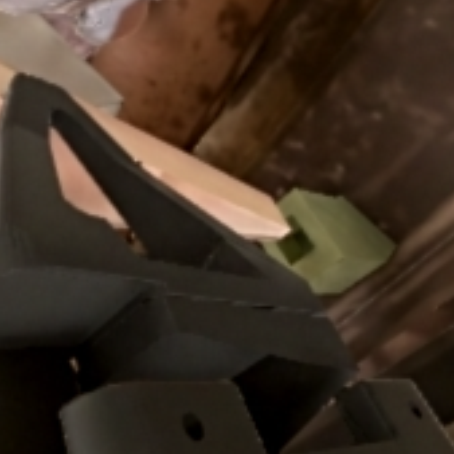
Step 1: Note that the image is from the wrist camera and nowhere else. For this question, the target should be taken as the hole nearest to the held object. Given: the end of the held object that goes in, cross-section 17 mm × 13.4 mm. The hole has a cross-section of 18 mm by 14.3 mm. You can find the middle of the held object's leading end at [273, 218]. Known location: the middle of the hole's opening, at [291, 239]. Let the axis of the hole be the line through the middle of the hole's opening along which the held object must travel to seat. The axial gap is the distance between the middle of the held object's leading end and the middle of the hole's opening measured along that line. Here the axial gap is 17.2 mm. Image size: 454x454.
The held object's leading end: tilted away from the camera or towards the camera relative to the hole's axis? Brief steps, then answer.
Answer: Leading end at [273, 218]
50 mm back along its center line: [193, 198]
If it were straight, that would be at [198, 207]
The difference has a component of 5.6 px away from the camera
At about 2.22 px/mm, that's 5.6 / 2.22 = 2.5 mm
Its back end leans asin(2.5 / 50) = 3° that way, so its leading end points towards the camera
Final answer: towards

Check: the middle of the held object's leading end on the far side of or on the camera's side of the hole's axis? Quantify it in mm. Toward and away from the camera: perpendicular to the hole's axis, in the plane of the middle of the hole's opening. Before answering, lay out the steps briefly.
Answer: Leading end at [273, 218], hole at [291, 239]
Gap along the axis ≈ 17.2 mm
Pushed straight in, it lands at [294, 222]
Its miss has a component of 1.4 px towards the camera
Scale that way ≈ 2.15 px/mm
Offset = 1.4 / 2.15 = 0.7 mm
Final answer: 0.7 mm to the camera's side

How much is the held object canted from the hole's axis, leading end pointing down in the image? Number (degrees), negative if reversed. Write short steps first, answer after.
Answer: Leading end at [273, 218]
50 mm back along its center line: [193, 198]
If it were straight, that would be at [198, 207]
The difference has a component of 8.9 px up in the image
At about 2.79 px/mm, that's 8.9 / 2.79 = 3.2 mm
Its back end leans asin(3.2 / 50) = 4° that way, so its leading end points down in the image
Final answer: 4

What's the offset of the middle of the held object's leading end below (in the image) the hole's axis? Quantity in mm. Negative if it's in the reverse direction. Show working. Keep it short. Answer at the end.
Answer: Leading end at [273, 218], hole at [291, 239]
Gap along the axis ≈ 17.2 mm
Pushed straight in, it lands at [294, 222]
Its miss has a component of 18.0 px up in the image
Scale that way ≈ 2.3 px/mm
Offset = 18.0 / 2.3 = 7.8 mm
Final answer: -7.8
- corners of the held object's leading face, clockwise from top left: [256, 209], [270, 196], [291, 229], [275, 241]
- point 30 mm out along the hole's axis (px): [252, 235]
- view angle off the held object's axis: 34 deg
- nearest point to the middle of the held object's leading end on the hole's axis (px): [270, 237]
